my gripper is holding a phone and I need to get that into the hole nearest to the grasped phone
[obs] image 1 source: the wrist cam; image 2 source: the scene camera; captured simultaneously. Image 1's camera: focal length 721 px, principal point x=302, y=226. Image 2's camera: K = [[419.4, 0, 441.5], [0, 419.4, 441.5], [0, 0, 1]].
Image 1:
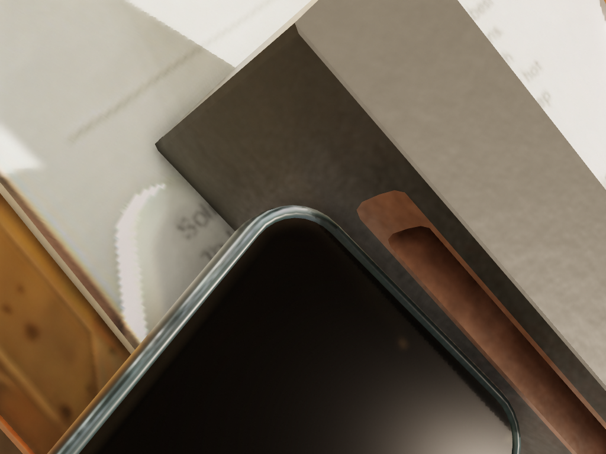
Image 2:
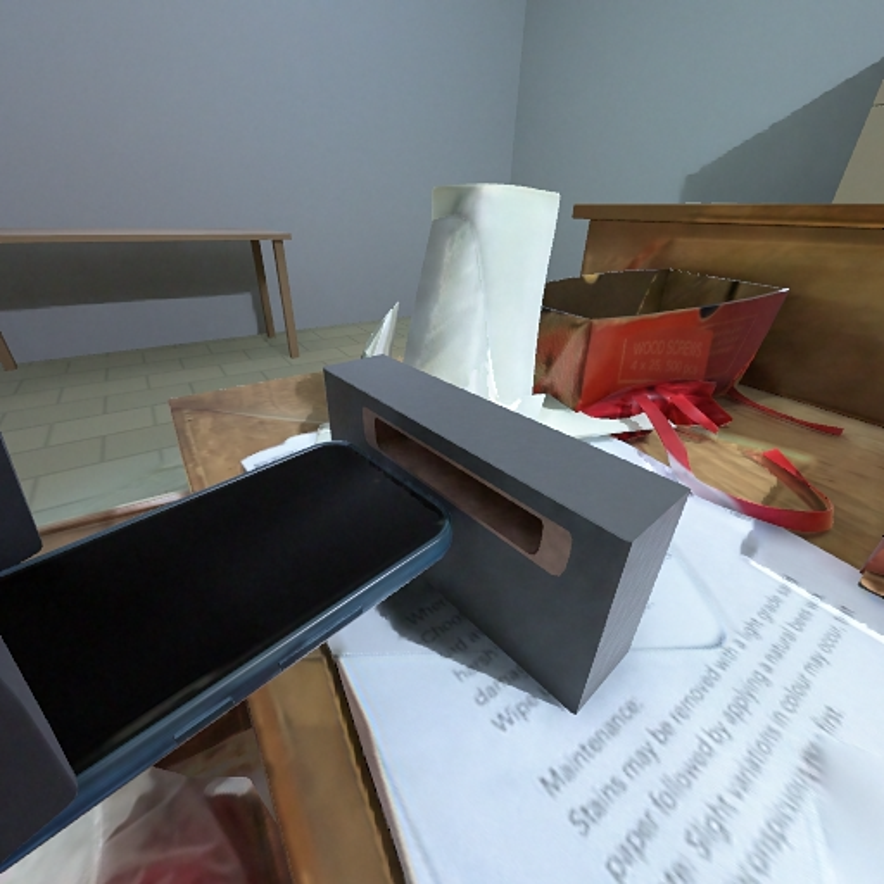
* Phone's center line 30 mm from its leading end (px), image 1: x=335, y=425
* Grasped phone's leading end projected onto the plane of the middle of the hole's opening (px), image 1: x=419, y=300
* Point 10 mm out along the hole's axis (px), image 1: x=509, y=411
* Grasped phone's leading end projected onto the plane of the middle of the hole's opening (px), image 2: x=402, y=477
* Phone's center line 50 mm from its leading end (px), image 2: x=275, y=542

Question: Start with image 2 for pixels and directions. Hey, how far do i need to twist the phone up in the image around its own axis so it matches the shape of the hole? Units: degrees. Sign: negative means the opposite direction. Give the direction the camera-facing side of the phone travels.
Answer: 0
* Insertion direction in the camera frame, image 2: [0.75, -0.30, 0.58]
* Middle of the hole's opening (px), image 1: x=530, y=373
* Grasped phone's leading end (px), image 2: x=395, y=479
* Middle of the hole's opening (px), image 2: x=442, y=476

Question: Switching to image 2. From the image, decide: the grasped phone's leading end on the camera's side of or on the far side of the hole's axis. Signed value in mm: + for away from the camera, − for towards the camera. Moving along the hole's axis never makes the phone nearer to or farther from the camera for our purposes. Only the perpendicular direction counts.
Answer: +26.8
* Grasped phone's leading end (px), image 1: x=412, y=310
